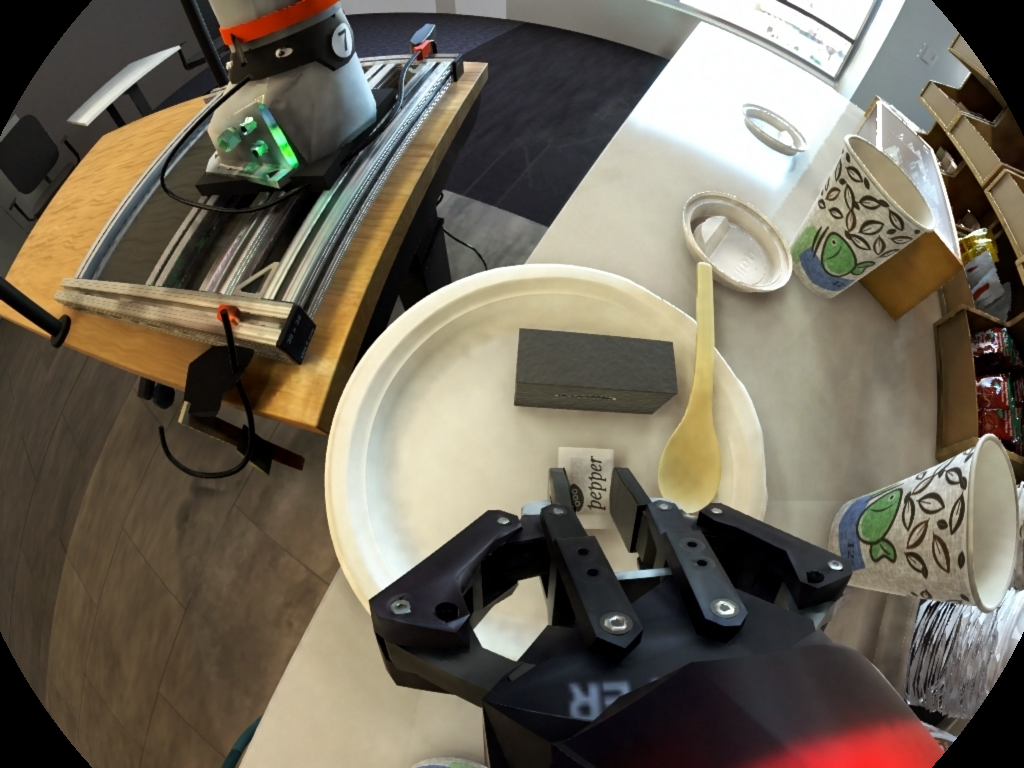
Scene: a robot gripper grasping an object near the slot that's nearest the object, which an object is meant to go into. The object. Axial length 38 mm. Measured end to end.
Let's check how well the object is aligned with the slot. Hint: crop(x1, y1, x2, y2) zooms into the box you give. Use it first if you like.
crop(440, 370, 640, 570)
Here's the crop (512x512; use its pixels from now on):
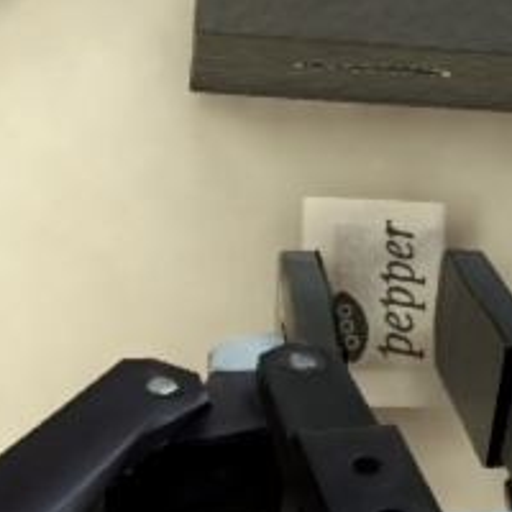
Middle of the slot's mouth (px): (374, 67)
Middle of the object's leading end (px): (375, 200)
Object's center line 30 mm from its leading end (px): (373, 362)
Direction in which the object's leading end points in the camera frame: [0.06, -0.90, 0.42]
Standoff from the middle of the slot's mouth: 23.6 mm
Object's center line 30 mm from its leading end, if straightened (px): (370, 363)
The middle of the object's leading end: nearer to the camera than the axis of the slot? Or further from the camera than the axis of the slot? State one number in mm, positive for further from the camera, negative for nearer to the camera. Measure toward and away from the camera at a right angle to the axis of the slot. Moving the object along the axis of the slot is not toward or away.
+6.4
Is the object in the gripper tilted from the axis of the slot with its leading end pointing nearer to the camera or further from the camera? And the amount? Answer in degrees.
Further, 4.1°
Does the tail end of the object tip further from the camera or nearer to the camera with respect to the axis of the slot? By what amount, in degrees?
Nearer, 4.1°
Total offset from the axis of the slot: 6.4 mm
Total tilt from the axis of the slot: 4.2°
